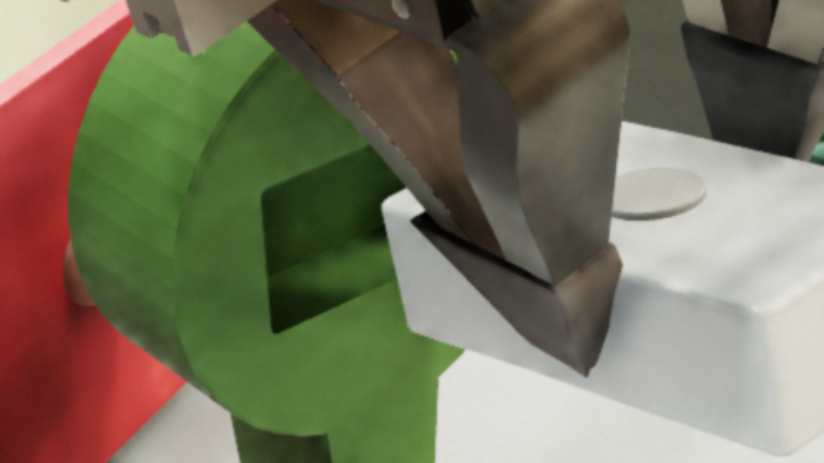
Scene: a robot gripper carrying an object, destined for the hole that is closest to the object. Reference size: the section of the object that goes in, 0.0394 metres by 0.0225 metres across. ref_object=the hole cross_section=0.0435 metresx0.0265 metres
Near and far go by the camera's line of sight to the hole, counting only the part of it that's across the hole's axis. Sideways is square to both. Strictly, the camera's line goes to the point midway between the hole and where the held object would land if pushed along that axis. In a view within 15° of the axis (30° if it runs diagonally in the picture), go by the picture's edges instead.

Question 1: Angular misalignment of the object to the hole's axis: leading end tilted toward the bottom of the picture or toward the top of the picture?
down
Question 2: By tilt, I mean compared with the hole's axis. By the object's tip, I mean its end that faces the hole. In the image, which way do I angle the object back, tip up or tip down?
Tip up
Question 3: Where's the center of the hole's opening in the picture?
[374, 217]
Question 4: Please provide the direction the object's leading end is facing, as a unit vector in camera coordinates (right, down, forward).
[-0.60, -0.17, 0.78]
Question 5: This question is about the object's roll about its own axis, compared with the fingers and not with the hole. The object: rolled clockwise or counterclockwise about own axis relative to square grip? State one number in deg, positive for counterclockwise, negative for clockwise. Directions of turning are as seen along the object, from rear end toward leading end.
-10
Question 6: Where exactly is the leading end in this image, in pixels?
[481, 216]
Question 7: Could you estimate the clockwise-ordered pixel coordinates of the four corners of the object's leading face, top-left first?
[374, 201], [556, 105], [580, 230], [403, 331]
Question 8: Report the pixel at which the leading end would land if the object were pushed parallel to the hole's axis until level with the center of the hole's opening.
[421, 183]
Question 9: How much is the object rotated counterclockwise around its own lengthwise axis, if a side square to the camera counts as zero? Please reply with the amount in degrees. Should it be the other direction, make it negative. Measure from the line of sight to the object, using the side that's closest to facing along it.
+36
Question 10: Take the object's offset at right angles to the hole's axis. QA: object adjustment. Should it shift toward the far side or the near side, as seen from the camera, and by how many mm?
Near side, 5.8 mm
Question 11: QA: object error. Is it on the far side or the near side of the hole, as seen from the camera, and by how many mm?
Far side, 5.8 mm
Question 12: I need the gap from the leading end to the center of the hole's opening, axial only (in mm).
14.8 mm
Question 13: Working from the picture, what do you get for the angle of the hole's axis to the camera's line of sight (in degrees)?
46 degrees
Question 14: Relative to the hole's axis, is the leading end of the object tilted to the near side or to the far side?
far side
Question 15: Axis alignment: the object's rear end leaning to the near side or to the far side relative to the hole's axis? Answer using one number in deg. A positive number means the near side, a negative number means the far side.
+6
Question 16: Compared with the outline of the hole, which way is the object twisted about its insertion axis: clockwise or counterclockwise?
It's twisted counterclockwise.
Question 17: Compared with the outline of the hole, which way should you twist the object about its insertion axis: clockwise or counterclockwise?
Twist it clockwise.
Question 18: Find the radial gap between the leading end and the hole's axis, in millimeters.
10.2 mm
